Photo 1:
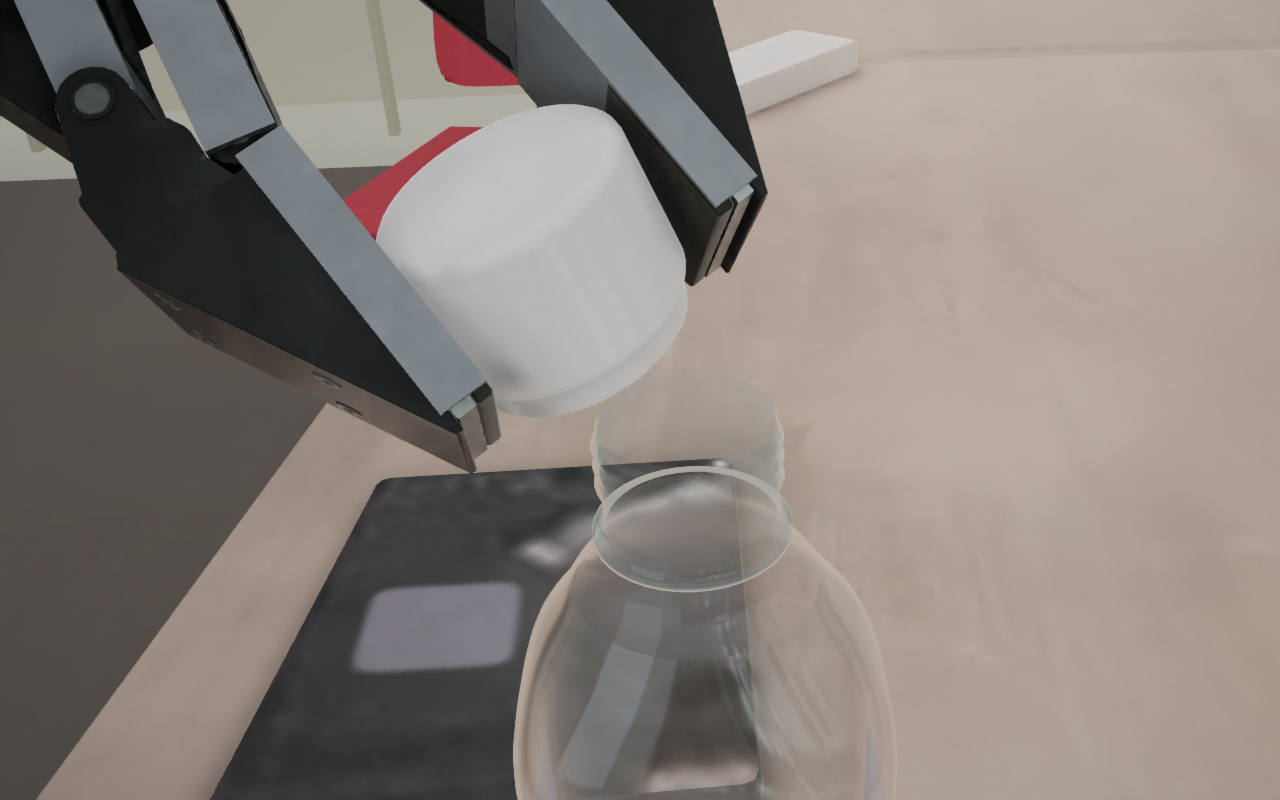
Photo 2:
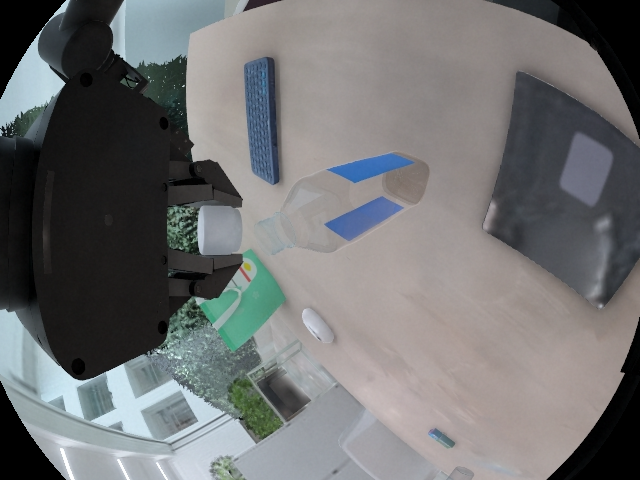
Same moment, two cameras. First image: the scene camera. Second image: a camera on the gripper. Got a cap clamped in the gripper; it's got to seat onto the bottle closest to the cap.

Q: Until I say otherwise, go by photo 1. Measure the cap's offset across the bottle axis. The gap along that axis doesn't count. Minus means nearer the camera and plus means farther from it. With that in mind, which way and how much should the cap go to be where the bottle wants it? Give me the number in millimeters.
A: +5.5 mm
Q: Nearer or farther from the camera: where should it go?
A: farther
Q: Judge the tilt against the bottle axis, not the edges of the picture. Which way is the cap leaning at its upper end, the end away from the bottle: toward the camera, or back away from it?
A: Toward the camera
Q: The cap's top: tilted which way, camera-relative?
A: Toward the camera.
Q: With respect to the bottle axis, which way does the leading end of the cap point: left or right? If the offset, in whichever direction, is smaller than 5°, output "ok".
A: Right
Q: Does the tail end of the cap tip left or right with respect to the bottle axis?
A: Left
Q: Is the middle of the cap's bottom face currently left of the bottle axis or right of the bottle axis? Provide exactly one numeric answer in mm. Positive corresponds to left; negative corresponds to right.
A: 12.8
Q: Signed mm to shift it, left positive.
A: -12.8 mm
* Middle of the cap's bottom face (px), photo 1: (582, 335)
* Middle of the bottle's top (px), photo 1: (686, 429)
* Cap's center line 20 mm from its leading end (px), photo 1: (509, 211)
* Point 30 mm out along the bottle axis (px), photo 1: (675, 225)
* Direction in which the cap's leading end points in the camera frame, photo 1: [0.39, 0.69, 0.61]
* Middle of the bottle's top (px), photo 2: (265, 238)
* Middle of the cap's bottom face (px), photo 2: (235, 230)
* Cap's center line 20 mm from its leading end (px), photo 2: (207, 230)
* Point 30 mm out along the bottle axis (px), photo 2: (228, 256)
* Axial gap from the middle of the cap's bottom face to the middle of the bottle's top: 18.3 mm
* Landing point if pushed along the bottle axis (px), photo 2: (258, 220)
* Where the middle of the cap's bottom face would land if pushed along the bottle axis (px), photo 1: (594, 457)
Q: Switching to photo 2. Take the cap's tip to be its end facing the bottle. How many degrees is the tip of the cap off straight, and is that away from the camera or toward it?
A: 3°, away from the camera
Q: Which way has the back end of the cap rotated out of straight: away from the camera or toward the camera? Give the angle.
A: Toward the camera, 3°
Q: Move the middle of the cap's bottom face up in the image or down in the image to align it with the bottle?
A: Down
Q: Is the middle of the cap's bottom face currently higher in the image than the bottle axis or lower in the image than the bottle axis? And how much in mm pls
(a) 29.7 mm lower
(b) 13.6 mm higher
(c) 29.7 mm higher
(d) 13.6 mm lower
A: b
